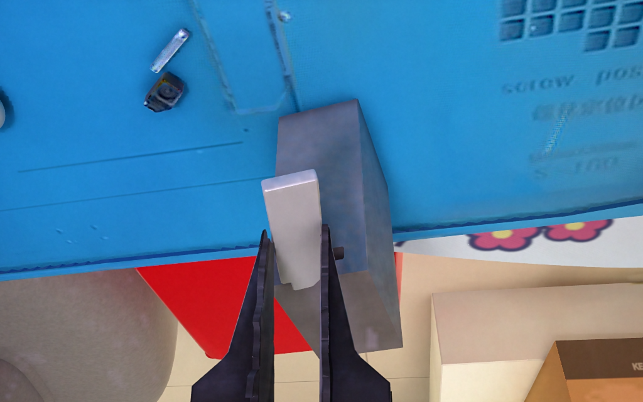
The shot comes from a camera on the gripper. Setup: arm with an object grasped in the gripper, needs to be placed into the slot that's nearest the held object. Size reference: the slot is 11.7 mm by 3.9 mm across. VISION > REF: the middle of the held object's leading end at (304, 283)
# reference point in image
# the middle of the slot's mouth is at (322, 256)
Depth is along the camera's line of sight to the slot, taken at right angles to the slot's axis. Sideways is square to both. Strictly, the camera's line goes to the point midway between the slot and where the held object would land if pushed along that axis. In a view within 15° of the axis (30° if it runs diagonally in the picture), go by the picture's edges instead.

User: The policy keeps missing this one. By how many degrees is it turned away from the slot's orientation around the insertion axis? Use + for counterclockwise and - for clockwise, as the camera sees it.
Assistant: 14°
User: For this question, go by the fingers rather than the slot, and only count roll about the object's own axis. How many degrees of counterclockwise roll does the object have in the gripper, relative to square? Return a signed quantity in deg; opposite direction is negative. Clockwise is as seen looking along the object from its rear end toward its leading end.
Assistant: 15
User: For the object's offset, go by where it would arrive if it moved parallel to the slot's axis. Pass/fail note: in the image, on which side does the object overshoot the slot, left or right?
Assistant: Left
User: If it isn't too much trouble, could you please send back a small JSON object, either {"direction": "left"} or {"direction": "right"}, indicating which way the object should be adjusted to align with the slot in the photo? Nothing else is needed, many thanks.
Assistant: {"direction": "right"}
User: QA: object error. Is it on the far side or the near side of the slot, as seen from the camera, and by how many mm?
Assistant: Near side, 7.5 mm
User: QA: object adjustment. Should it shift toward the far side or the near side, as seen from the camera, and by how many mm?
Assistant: Far side, 7.5 mm
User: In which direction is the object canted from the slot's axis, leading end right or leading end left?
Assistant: Left
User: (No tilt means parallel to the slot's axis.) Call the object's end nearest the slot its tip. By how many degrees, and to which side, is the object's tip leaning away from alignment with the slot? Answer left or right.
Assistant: 13 degrees, left
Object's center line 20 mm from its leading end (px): (297, 234)
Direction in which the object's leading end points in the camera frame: [0.05, 0.64, 0.76]
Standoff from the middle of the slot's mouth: 3.9 mm
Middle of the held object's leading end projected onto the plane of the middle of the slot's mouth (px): (309, 291)
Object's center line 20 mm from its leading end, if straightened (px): (275, 237)
